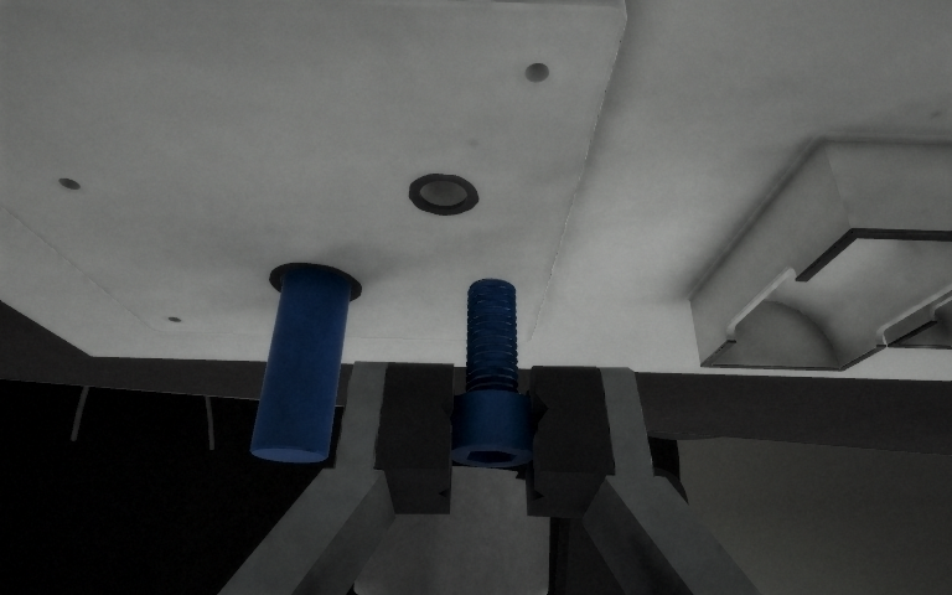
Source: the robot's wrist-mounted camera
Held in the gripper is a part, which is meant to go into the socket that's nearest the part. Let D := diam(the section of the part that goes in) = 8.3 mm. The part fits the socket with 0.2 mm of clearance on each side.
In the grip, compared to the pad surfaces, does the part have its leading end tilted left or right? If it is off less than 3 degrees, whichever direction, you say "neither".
neither
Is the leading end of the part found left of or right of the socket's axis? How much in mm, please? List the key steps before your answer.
Leading end at (491, 289), socket at (443, 195)
Gap along the axis ≈ 19.2 mm
Pushed straight in, it lands at (492, 197)
Its miss has a component of 49.2 px right
Scale that way ≈ 5.41 px/mm
Offset = 49.2 / 5.41 = 9.1 mm
So: 9.1 mm right
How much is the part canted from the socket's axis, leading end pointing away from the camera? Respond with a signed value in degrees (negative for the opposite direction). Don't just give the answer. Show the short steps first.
If it were straight, the part would be seen about 63° from end-on
It's seen about 59° from end-on
Its back end leans 63 - 59 = 4° closer to the camera, so its leading end points farther from the camera
So: 4
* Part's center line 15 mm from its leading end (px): (491, 371)
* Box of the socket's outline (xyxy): [419, 180, 467, 209]
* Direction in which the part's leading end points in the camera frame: [0.02, -0.86, 0.51]
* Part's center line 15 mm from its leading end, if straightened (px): (491, 373)
